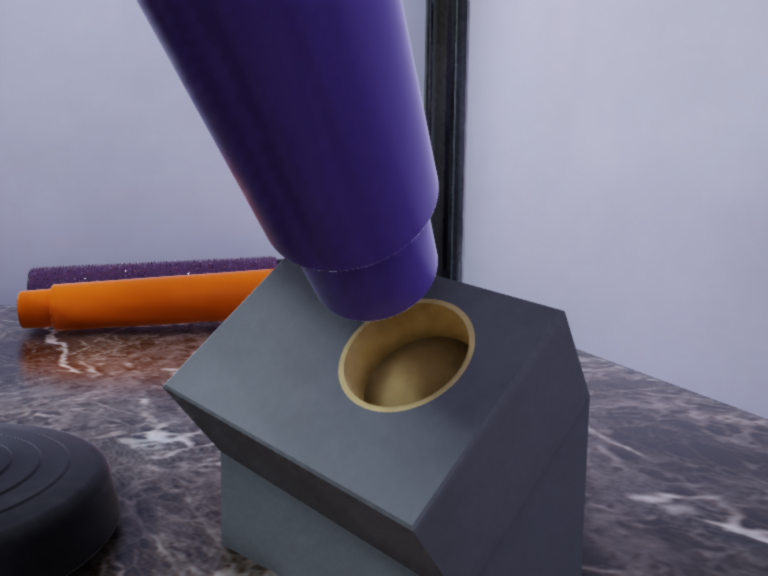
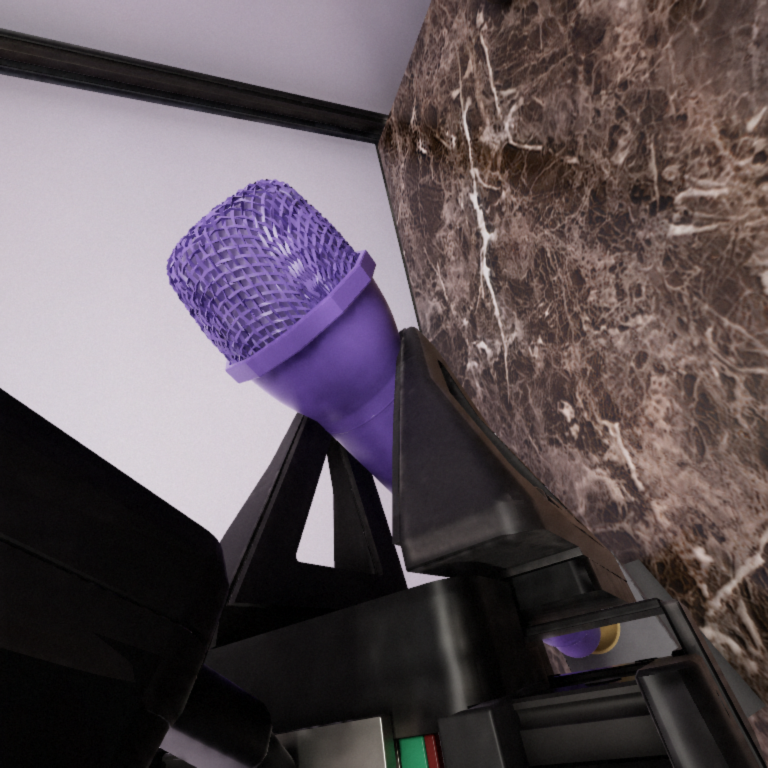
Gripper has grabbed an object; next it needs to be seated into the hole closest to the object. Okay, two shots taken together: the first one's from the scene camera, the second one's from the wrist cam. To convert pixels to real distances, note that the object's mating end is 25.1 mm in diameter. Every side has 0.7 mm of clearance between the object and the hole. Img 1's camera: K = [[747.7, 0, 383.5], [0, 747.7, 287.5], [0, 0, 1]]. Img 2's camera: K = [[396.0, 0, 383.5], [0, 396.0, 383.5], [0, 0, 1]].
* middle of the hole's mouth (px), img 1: [405, 352]
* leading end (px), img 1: [375, 270]
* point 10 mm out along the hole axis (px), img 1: [387, 318]
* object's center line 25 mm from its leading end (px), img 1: [343, 181]
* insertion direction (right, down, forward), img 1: [0.35, 0.68, 0.64]
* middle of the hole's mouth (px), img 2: [589, 621]
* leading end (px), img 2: [574, 630]
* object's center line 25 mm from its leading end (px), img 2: [554, 606]
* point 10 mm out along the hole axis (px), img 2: [583, 617]
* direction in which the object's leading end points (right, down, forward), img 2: [0.58, 0.70, 0.41]
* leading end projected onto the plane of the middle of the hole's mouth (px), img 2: [584, 635]
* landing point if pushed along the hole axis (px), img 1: [403, 325]

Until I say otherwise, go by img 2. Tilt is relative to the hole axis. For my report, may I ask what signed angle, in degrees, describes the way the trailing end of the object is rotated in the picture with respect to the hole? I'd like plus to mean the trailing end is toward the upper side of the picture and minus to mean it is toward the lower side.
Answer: +10°

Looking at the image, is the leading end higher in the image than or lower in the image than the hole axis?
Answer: lower

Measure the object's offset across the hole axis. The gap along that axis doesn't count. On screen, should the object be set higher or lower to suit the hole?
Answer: higher

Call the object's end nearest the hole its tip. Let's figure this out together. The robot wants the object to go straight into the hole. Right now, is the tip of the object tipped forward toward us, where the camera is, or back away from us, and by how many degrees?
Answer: Forward toward us, 9 degrees.

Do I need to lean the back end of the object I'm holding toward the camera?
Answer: Yes.

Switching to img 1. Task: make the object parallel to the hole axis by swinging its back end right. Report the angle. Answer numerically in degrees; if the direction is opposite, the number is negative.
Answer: -4
